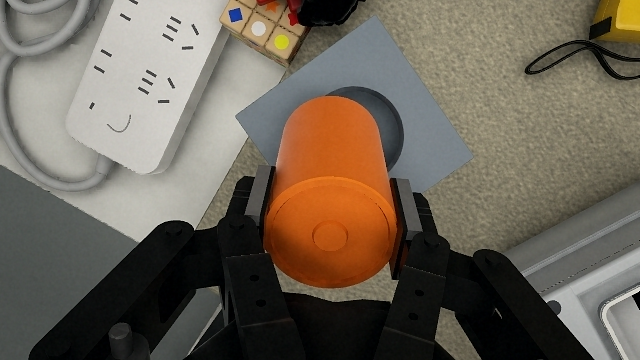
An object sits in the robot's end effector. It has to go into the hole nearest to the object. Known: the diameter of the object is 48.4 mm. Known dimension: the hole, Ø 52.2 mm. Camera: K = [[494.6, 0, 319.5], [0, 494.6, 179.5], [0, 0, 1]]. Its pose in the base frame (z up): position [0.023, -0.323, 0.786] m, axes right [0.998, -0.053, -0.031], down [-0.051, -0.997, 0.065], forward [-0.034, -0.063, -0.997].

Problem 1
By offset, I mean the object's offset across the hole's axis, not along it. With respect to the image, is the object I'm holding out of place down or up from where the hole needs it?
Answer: down
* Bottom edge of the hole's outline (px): (353, 186)
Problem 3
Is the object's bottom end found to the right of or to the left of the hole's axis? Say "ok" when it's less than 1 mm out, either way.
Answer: Left
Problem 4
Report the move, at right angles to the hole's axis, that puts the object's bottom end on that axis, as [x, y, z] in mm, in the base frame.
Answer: [12.1, 2.4, 0.0]
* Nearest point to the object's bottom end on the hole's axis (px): (355, 135)
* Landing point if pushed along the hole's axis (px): (331, 142)
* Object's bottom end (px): (331, 141)
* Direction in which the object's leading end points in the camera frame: [0.02, -0.49, 0.87]
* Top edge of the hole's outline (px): (354, 86)
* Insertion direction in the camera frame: [0.03, -0.07, 1.00]
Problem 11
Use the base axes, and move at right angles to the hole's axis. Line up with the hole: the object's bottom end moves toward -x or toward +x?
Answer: +x
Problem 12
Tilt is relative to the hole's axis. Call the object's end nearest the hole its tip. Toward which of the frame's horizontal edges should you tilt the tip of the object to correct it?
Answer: Toward the bottom edge
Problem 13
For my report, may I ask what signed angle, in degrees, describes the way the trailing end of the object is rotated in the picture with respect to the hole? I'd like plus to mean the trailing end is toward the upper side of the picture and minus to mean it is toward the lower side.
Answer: -25°
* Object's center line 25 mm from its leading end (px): (330, 165)
